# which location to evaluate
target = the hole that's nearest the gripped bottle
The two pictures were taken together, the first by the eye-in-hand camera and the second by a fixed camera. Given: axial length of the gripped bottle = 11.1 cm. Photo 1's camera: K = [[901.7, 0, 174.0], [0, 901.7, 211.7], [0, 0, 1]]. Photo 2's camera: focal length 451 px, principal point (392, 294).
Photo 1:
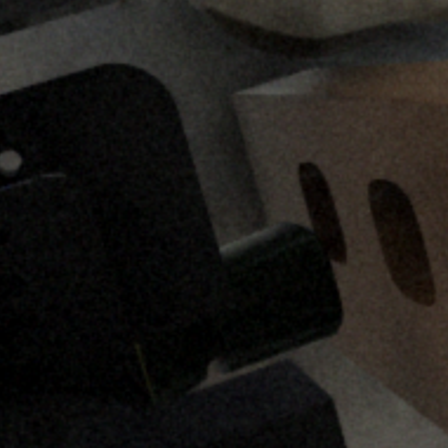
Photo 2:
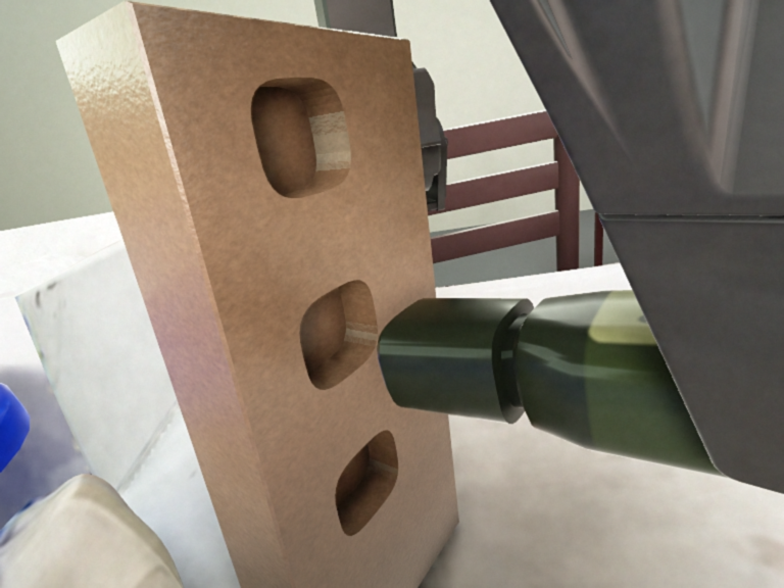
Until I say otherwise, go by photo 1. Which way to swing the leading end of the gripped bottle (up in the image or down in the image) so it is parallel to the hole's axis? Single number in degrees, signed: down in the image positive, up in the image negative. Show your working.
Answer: Leading end at (315, 275)
30 mm back along its center line: (175, 328)
If it were straight, that would be at (171, 326)
The difference has a component of 3.0 px down in the image
At about 5.36 px/mm, that's 3.0 / 5.36 = 0.6 mm
Its tail end leans asin(0.6 / 30) = 1° that way, so its leading end points up in the image
So: 1
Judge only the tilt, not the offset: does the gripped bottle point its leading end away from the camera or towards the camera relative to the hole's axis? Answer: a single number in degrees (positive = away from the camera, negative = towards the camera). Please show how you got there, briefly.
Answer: If it were straight, the gripped bottle would be seen about 75° from end-on
It's seen about 68° from end-on
Its tail end leans 75 - 68 = 7° towards the camera, so its leading end points away from the camera
So: 7
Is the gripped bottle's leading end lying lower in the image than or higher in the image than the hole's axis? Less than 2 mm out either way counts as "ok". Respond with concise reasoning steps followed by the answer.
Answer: Leading end at (315, 275), hole at (400, 242)
Gap along the axis ≈ 17.8 mm
Pushed straight in, it lands at (398, 245)
Its miss has a component of 2.4 px down in the image
Scale that way ≈ 5.12 px/mm
Offset = 2.4 / 5.12 = 0.5 mm
So: ok
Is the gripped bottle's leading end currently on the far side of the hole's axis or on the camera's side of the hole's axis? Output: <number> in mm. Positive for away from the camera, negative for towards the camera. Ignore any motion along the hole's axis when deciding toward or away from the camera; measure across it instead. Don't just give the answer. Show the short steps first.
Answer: Photo 1: leading end at (315, 275), hole at (400, 242)
Photo 2: leading end at (409, 349), hole at (342, 333)
Let g be the gap along the axis, d the offset away from photo 1's camera, and s the offset downward in photo 1
s ≈ 0.5 mm
In photo 1 it looks 17.3 mm out along the axis: 0.93 g + 0.36 d = 17.3
In photo 2 it looks 0.8 mm across the axis (down is positive): 0.65 d - 0.76 s = 0.8
Solving: g = 17.9 mm, d = 1.8 mm
So: 1.8
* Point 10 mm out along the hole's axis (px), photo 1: (353, 258)
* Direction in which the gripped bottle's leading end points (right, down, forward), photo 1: [0.91, -0.31, 0.26]
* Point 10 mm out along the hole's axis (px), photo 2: (376, 339)
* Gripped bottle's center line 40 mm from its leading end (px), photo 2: (611, 366)
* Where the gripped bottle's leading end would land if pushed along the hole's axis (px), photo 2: (346, 337)
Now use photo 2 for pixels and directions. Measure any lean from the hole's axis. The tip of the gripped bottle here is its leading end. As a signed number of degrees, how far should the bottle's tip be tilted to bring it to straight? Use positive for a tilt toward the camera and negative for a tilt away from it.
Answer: +5°
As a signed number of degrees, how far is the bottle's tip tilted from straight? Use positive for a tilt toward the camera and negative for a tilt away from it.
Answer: -5°
